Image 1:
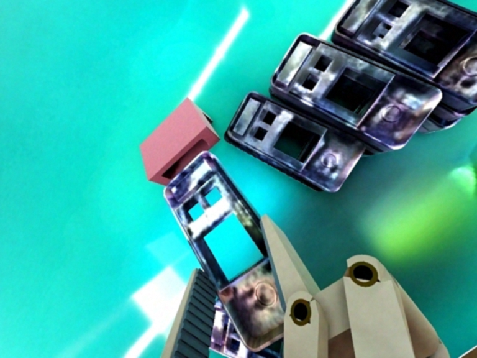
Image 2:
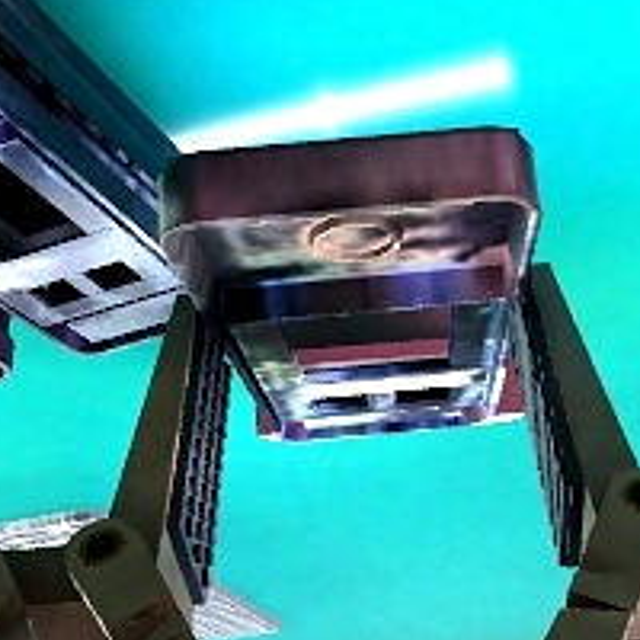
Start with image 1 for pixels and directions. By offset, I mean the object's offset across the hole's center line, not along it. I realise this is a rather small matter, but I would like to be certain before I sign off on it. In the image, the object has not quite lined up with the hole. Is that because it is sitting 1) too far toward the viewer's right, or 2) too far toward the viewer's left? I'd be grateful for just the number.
2
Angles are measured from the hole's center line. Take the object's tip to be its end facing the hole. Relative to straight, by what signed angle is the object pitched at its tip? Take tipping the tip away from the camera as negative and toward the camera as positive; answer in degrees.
+10°
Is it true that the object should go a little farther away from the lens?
Yes
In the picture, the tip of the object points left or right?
left
